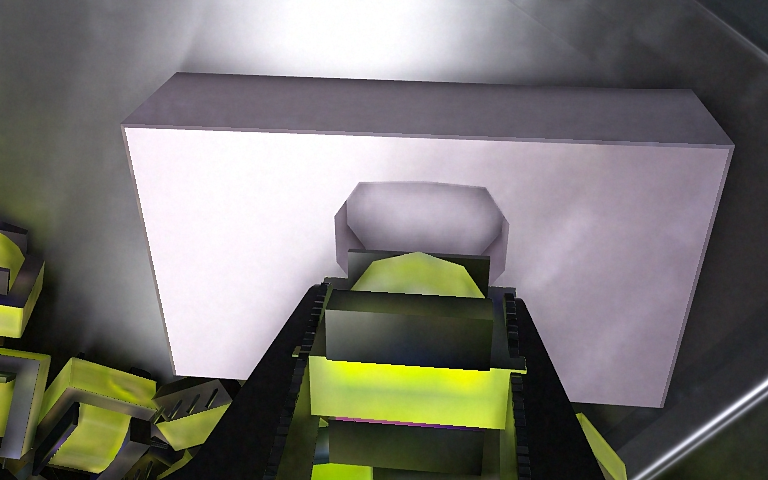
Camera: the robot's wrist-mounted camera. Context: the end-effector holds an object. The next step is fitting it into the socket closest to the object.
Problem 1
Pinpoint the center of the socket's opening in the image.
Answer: (420, 243)
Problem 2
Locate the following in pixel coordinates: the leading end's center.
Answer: (418, 308)
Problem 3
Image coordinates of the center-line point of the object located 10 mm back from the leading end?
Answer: (412, 349)
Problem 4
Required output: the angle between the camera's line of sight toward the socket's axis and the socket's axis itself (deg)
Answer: 32
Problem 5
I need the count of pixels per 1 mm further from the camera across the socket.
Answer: 5.8
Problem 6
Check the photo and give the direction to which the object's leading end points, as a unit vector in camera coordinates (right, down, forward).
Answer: [0.11, -0.39, 0.91]
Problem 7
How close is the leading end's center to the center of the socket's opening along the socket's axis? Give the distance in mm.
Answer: 15.3 mm
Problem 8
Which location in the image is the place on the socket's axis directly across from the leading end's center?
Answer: (413, 305)
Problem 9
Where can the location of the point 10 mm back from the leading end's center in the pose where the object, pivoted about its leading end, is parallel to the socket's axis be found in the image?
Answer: (413, 359)
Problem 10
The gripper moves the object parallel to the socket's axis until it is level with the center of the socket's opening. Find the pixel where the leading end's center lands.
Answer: (424, 245)
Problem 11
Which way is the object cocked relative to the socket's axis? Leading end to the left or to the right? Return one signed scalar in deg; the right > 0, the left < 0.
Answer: 1
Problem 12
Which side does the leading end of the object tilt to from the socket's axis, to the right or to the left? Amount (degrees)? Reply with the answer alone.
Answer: 1° right
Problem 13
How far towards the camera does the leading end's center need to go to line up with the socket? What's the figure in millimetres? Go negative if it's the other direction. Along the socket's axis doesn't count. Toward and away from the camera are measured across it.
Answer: 0.3
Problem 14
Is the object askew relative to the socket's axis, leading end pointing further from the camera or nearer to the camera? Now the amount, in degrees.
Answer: 8° further
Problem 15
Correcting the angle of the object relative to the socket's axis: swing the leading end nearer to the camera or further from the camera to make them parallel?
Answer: Nearer
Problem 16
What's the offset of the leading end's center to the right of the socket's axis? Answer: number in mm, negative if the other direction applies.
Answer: 0.7
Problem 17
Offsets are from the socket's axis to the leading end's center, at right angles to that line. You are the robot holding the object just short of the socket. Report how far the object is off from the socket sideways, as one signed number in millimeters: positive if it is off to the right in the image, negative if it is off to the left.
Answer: +0.7 mm
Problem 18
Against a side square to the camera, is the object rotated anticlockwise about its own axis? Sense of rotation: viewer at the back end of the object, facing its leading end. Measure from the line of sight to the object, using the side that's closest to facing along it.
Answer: Yes
